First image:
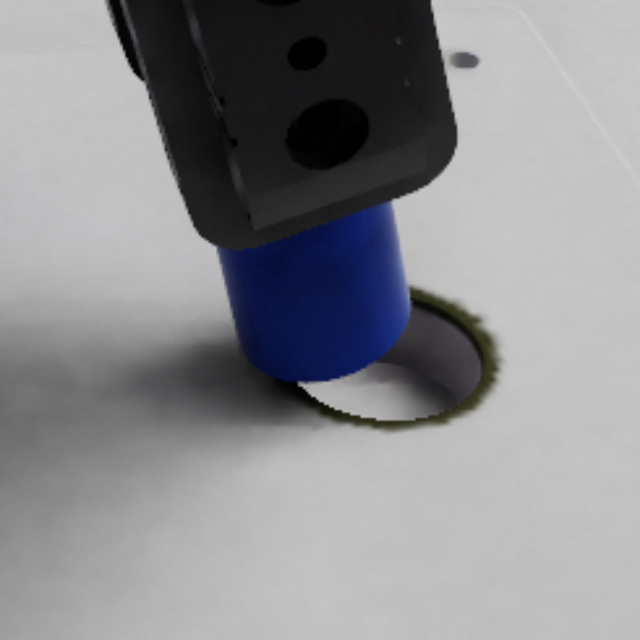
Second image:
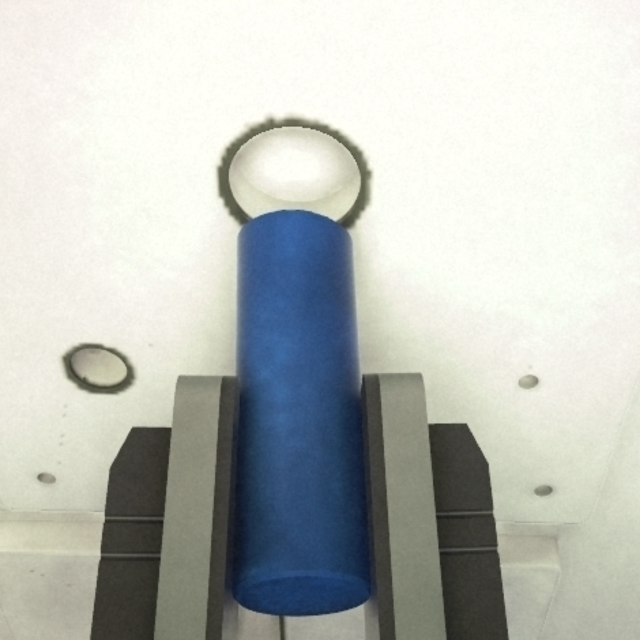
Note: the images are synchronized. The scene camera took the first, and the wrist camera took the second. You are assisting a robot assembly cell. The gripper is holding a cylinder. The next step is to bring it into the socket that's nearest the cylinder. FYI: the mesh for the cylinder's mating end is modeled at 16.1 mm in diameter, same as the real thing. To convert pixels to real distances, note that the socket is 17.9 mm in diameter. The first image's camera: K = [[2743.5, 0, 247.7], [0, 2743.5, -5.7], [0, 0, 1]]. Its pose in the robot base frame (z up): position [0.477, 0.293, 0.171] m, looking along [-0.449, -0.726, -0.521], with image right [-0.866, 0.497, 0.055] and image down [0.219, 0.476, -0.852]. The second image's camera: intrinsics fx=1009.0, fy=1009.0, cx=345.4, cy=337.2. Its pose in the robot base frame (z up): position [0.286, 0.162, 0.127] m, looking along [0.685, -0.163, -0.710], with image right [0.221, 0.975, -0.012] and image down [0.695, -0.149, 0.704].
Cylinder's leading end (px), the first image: [325, 322]
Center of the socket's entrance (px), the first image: [383, 353]
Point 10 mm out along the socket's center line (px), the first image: [392, 264]
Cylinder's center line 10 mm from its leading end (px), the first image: [308, 241]
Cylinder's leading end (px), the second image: [295, 240]
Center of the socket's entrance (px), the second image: [294, 184]
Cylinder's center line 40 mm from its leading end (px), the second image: [300, 520]
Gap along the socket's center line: 5 mm
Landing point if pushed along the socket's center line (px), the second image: [296, 219]
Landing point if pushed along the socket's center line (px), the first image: [321, 364]

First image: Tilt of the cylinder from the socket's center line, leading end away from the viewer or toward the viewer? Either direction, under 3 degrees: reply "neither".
Away

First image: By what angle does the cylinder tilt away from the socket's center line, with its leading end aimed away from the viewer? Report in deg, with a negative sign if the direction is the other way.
+8

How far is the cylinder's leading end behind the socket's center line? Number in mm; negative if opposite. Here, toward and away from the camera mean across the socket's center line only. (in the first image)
-2

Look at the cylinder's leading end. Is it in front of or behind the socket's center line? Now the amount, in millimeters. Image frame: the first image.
In front, 2 mm

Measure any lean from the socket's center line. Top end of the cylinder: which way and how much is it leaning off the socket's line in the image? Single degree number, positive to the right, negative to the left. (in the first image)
-12°

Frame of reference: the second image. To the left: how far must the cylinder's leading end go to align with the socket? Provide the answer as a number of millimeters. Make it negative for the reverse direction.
+1

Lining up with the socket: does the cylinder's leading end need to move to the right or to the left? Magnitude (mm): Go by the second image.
Left, 1 mm

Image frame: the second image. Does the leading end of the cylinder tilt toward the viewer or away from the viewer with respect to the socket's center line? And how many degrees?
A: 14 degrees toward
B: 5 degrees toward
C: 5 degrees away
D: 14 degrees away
A
